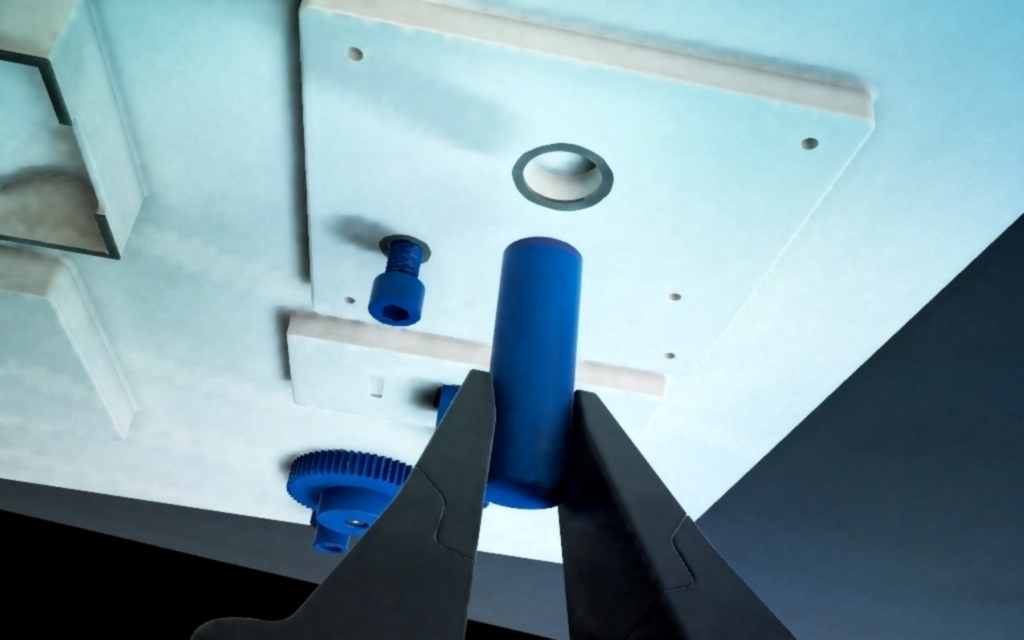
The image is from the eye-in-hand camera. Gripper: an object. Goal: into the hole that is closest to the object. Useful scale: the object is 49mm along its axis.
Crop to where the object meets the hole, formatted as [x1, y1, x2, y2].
[290, 30, 850, 590]
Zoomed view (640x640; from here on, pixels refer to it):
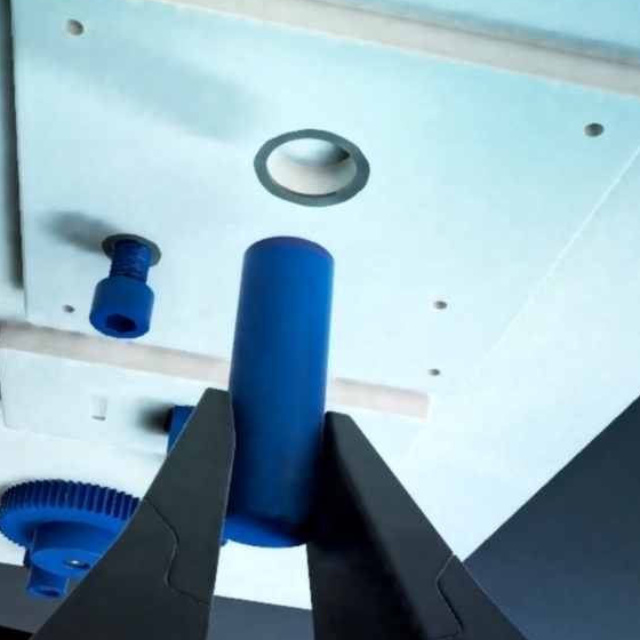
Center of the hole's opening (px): (311, 169)
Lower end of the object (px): (289, 259)
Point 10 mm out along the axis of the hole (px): (307, 211)
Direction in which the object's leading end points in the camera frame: [0.10, -0.87, 0.48]
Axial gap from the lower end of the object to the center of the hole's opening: 24 mm
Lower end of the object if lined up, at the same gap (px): (301, 272)
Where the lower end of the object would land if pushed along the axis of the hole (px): (300, 156)
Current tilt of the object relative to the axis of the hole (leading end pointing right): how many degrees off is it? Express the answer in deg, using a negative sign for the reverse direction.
0
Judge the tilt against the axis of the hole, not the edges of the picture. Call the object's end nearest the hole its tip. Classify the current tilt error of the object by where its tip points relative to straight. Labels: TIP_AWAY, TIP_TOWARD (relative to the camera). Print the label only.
TIP_TOWARD
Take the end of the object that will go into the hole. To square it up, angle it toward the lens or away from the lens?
Away from the lens
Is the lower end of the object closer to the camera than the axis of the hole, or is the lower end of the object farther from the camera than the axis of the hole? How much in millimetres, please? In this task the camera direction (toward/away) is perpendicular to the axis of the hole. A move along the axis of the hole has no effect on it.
3 mm closer
